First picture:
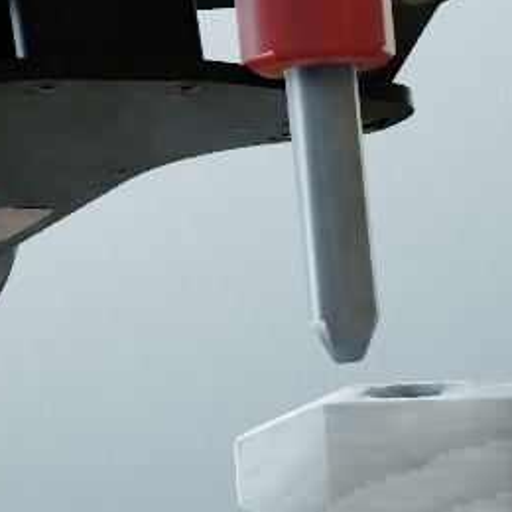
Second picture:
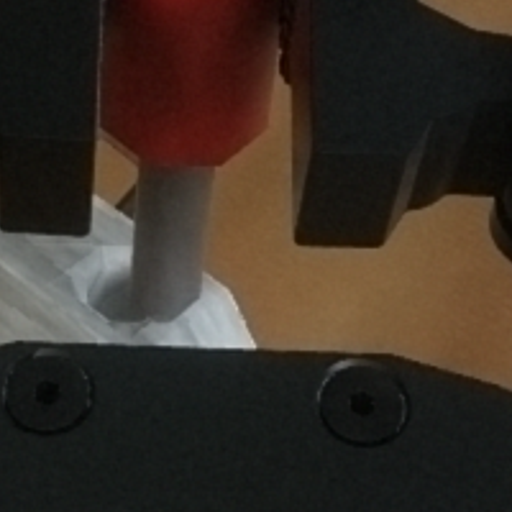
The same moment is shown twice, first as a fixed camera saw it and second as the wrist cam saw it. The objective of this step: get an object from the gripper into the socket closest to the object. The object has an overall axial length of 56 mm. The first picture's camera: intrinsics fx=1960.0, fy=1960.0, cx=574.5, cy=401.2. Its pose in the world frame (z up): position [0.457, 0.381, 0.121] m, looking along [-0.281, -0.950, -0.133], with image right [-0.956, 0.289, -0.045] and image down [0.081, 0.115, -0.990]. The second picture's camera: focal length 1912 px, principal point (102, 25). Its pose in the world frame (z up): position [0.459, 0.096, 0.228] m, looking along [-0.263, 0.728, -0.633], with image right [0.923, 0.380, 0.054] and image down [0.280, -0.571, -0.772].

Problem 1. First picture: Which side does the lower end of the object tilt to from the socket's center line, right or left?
right
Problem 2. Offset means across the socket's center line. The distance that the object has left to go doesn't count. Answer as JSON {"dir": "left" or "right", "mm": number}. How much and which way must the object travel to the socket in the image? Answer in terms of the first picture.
{"dir": "right", "mm": 6}
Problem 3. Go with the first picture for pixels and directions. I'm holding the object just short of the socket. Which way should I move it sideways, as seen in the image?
Right.
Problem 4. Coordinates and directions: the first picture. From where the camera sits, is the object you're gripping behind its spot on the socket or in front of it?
Behind
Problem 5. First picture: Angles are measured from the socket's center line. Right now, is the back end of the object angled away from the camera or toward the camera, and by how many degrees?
Away from the camera, 5.7 degrees
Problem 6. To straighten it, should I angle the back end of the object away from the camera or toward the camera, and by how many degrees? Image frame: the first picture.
Toward the camera, 5.7 degrees
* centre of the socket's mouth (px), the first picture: (415, 391)
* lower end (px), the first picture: (349, 363)
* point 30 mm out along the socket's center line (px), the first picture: (396, 50)
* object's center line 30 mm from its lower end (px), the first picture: (316, 30)
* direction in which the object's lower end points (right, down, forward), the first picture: [0.09, 0.99, 0.04]
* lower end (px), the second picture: (162, 313)
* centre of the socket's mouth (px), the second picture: (125, 283)
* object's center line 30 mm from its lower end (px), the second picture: (183, 81)
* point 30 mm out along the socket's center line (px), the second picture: (147, 30)
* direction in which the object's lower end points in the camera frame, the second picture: [-0.03, 0.70, 0.71]
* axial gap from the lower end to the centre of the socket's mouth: 2 mm
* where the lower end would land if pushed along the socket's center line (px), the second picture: (160, 332)
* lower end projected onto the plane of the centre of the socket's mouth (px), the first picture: (351, 390)
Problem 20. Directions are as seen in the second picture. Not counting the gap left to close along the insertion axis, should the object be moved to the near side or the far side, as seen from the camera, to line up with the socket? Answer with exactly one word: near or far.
far
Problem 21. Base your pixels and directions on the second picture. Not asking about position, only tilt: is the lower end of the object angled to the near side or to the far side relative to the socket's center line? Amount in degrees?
far side, 6.1 deg
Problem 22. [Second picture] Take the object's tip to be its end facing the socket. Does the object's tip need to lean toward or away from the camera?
It needs to lean toward the camera.
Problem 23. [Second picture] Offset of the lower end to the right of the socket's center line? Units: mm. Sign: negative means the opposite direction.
4
